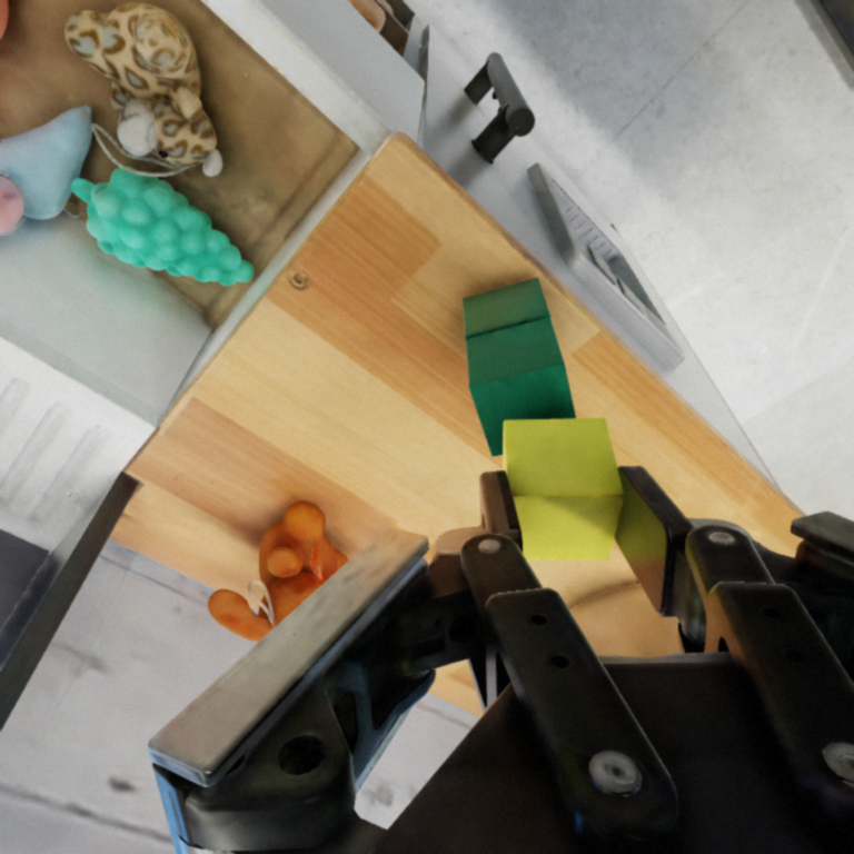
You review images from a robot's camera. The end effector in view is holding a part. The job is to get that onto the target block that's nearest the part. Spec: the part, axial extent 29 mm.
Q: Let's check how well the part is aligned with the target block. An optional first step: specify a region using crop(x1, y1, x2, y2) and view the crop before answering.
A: crop(380, 320, 640, 580)
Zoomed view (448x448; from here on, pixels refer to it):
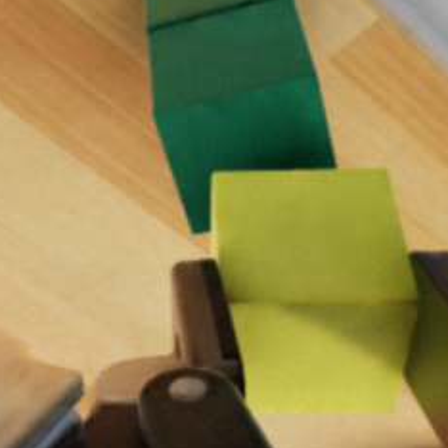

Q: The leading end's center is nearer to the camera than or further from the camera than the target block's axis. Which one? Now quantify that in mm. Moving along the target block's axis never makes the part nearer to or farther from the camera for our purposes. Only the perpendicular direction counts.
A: 9.4 mm further

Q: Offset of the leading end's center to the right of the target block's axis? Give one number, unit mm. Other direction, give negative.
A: 4.8

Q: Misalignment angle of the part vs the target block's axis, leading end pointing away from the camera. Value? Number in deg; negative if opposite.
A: -4

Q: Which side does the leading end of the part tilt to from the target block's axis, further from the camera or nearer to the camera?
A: Nearer

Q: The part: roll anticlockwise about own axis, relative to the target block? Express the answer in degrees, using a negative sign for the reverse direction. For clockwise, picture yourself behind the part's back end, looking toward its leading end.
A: -14

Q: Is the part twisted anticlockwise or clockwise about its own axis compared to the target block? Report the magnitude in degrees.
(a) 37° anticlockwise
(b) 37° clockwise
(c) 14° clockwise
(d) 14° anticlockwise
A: c

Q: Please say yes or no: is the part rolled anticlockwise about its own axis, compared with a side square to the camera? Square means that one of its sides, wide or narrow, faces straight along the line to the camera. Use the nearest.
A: No

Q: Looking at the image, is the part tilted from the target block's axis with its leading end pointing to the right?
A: Yes

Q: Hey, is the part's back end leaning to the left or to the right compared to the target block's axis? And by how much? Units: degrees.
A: 3° left

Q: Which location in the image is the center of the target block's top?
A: [251, 161]

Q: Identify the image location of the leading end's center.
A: [293, 227]

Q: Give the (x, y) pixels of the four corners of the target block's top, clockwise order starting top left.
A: [151, 116], [318, 74], [345, 202], [192, 237]

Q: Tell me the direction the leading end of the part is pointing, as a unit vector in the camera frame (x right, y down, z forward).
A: [0.04, -0.69, 0.73]

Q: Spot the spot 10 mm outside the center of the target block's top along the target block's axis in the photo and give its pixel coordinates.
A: [258, 195]

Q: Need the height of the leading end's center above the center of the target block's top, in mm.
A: 9.4

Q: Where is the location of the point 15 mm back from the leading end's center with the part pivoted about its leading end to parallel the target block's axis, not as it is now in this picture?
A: [306, 286]

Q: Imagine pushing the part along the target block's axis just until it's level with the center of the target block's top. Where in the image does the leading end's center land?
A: [285, 194]

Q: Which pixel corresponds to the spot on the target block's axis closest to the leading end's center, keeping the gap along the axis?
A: [257, 193]
